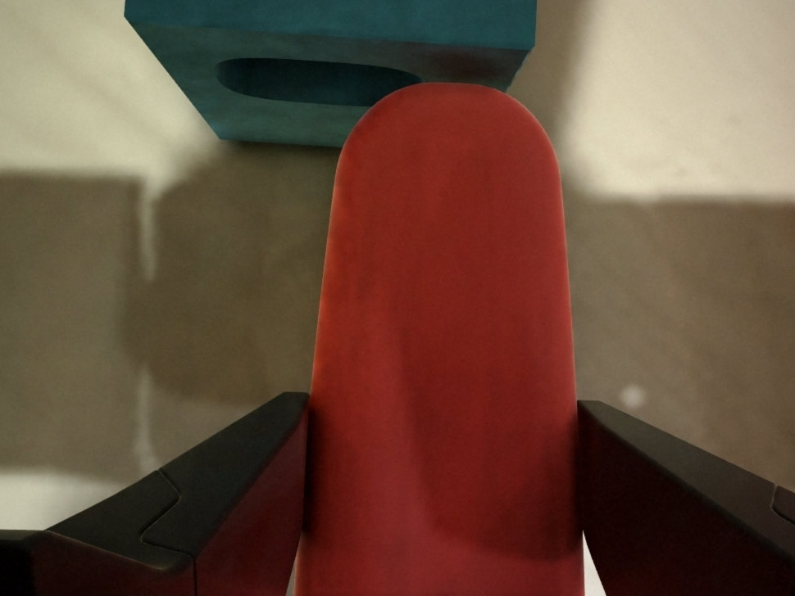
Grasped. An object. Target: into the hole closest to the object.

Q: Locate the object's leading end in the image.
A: (448, 92)

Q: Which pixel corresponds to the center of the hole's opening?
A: (321, 84)

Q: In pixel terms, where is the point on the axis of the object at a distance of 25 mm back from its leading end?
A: (445, 248)

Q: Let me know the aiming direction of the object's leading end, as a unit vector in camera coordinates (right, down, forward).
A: [0.03, -0.99, 0.12]

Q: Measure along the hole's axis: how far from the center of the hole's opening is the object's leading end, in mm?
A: 3.5 mm

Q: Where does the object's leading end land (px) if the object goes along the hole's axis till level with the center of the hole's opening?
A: (449, 71)

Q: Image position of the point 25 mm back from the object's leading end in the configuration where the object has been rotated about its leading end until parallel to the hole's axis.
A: (440, 249)

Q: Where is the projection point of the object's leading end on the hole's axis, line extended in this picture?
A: (320, 104)

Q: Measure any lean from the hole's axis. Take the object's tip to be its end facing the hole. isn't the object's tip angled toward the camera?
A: no

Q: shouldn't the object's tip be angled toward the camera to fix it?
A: yes

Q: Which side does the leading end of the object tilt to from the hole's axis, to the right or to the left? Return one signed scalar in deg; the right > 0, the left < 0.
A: -1

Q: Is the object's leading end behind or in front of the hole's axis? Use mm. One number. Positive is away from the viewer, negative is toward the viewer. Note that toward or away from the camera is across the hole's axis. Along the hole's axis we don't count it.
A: -10.5

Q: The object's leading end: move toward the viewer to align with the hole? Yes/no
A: No

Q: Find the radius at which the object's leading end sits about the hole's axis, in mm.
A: 23.4
